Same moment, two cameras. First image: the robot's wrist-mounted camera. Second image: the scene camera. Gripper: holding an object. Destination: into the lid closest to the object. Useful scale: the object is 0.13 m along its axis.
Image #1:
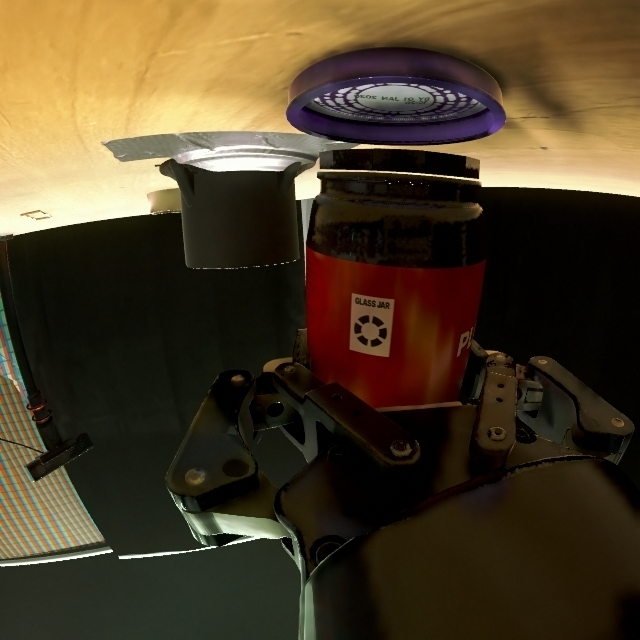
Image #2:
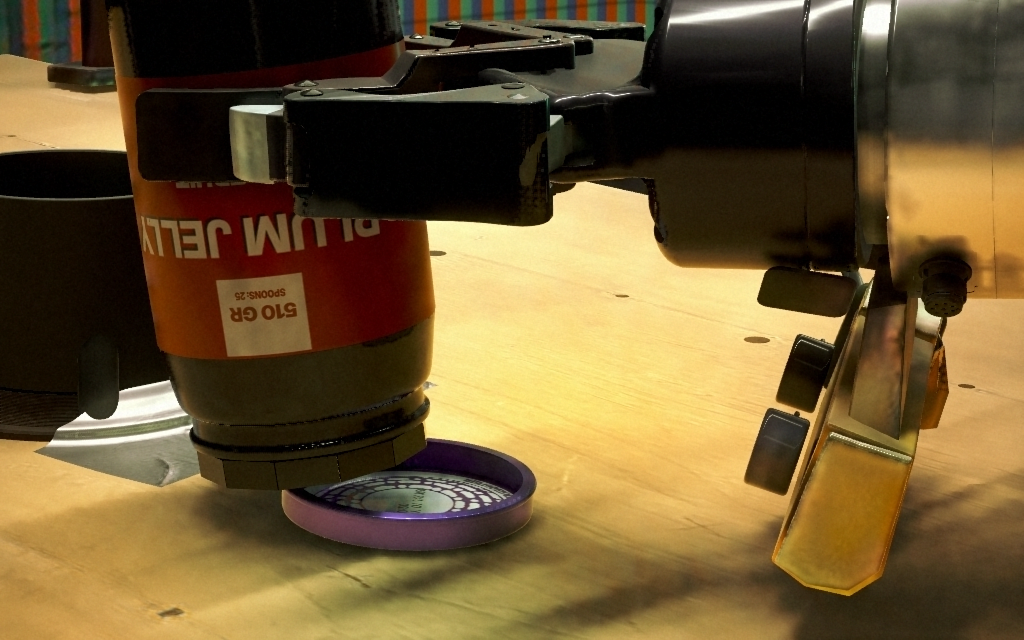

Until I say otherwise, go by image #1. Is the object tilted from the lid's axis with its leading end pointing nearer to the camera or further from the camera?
Nearer
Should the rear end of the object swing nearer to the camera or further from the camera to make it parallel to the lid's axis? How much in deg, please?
Nearer, 8°
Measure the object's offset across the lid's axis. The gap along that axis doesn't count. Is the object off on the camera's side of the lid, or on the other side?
the other side
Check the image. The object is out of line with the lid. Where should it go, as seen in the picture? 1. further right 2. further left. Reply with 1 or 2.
2
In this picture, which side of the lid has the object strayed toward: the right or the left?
It has strayed toward the right.
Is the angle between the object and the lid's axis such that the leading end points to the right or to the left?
Right
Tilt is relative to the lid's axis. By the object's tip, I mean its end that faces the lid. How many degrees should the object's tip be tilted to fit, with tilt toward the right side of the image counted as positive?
-2°
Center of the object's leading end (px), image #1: [399, 152]
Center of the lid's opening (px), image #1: [396, 120]
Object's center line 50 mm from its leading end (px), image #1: [394, 277]
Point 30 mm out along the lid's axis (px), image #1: [397, 214]
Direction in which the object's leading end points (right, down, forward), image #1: [-0.01, -0.90, -0.43]
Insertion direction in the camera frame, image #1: [-0.01, -0.96, -0.29]
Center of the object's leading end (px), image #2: [315, 455]
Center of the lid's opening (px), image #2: [408, 476]
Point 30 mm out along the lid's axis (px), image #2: [410, 365]
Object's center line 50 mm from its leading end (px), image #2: [289, 266]
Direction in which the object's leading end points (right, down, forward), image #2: [0.11, 0.97, 0.22]
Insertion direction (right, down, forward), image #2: [-0.03, 0.97, 0.26]
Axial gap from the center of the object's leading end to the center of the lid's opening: 5.6 mm
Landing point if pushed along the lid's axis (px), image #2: [315, 475]
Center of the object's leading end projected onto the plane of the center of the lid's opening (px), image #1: [399, 138]
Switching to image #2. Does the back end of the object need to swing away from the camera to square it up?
No
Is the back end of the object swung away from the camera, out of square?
Yes
